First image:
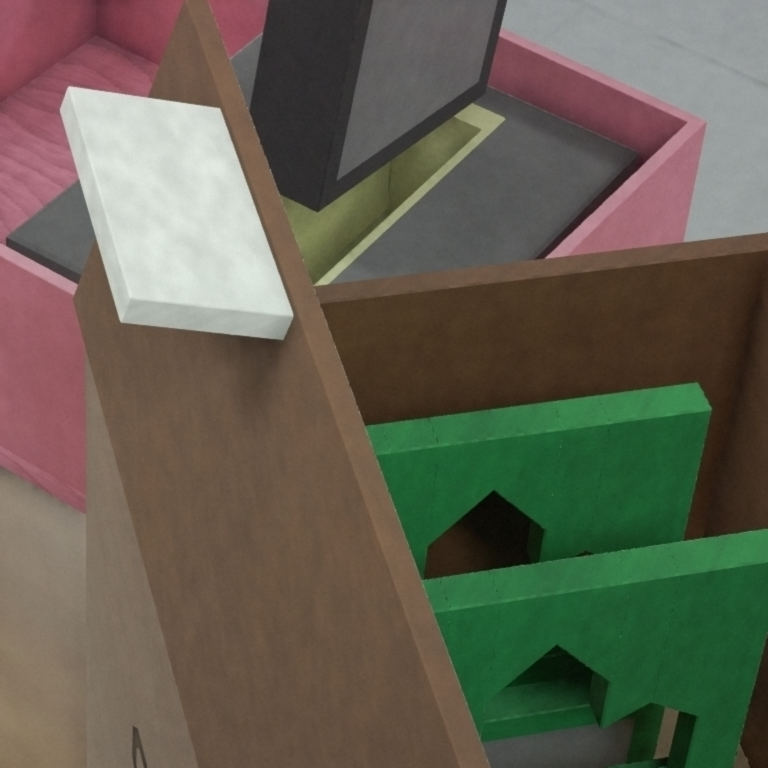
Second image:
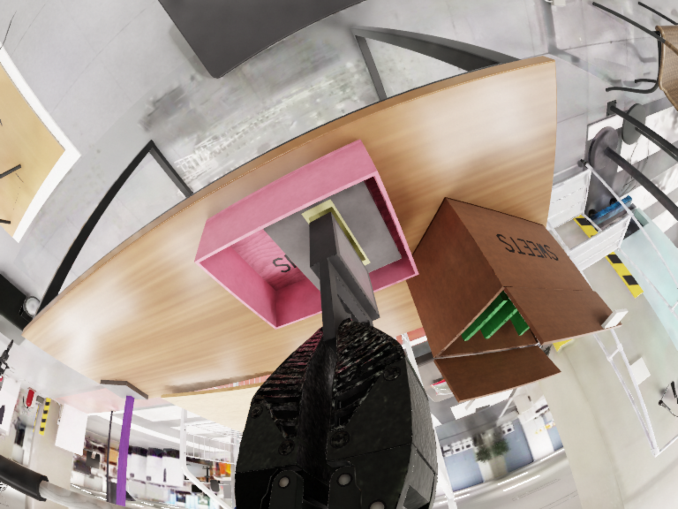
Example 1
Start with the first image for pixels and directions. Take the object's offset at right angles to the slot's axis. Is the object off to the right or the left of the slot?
It's off to the right.

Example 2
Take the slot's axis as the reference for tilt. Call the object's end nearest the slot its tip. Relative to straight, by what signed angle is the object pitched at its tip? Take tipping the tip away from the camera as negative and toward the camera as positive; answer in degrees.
+7°

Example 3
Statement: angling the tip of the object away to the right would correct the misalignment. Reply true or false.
true

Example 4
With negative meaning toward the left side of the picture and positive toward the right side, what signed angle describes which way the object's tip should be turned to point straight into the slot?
+6°

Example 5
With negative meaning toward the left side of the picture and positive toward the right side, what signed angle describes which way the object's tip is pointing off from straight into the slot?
-6°

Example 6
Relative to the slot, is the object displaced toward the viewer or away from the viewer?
Away from the viewer
